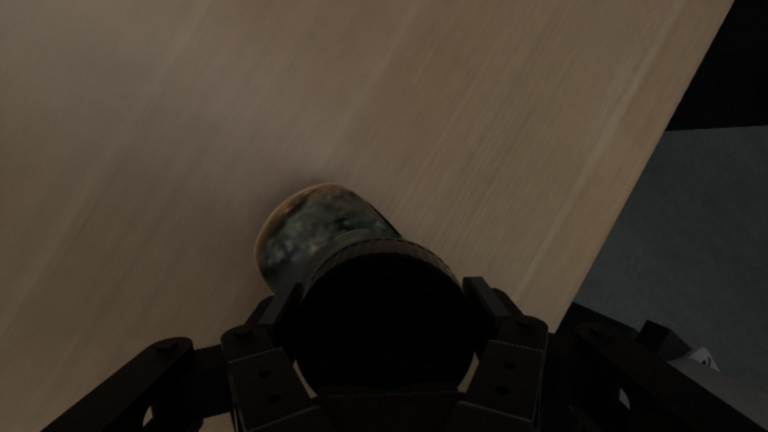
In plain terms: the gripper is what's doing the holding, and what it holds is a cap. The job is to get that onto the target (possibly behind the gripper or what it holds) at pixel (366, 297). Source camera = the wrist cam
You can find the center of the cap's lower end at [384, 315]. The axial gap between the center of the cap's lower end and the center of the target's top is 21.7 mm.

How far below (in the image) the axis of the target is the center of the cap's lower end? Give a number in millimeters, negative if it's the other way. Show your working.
Leading end at [384, 315], target at [366, 297]
Gap along the axis ≈ 21.7 mm
Pushed straight on, it lands at [366, 296]
Its miss has a component of 0.2 px toward the top of the picture
Scale that way ≈ 2.13 px/mm
Offset = 0.2 / 2.13 = 0.1 mm
=> -0.1

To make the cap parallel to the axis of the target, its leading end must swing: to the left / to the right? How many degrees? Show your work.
Leading end at [384, 315]
10 mm back along its center line: [384, 327]
If it were straight, that would be at [393, 326]
The difference has a component of 8.6 px to the left
At about 2.56 px/mm, that's 8.6 / 2.56 = 3.4 mm
Its tail end leans asin(3.4 / 10) = 20° that way, so its leading end points to the right
=> 20° left

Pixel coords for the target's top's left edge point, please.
[295, 306]

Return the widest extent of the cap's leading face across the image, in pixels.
162

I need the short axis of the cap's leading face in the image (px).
151

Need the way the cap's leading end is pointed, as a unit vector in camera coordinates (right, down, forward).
[-0.02, -0.18, 0.98]

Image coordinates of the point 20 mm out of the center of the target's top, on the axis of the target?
[382, 314]
